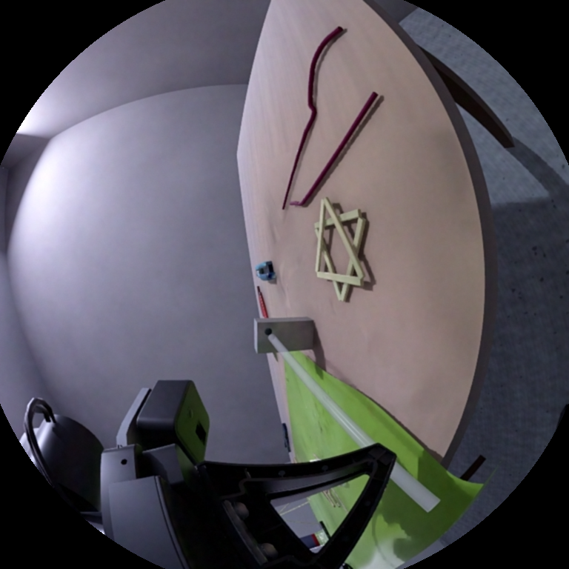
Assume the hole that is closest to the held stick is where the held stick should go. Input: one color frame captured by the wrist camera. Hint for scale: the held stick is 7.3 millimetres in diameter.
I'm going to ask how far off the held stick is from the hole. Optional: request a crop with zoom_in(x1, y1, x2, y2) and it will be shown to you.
zoom_in(230, 280, 330, 380)
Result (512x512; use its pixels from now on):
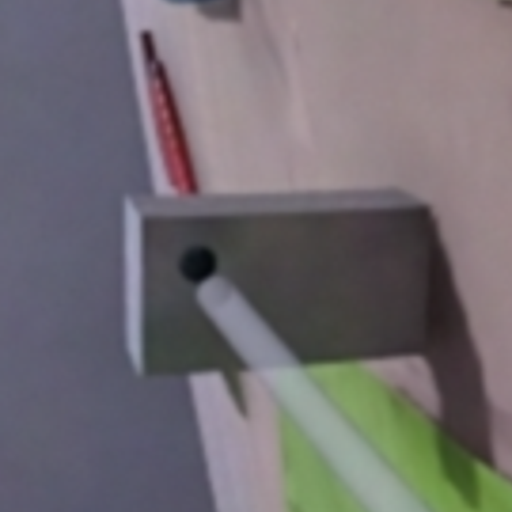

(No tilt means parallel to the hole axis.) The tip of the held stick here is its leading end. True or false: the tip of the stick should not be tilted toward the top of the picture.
True

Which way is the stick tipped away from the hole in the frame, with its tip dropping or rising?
rising

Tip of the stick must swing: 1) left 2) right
2

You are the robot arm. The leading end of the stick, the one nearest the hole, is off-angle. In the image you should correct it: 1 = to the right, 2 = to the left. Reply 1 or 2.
1

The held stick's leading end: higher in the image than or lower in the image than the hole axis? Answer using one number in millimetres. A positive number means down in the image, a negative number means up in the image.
5
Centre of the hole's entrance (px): (198, 264)
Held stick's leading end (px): (215, 293)
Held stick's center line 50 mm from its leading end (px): (317, 416)
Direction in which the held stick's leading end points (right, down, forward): [-0.38, -0.19, 0.90]
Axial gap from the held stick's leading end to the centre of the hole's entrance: 3 mm
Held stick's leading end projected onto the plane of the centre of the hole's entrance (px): (211, 288)
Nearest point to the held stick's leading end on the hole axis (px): (201, 268)
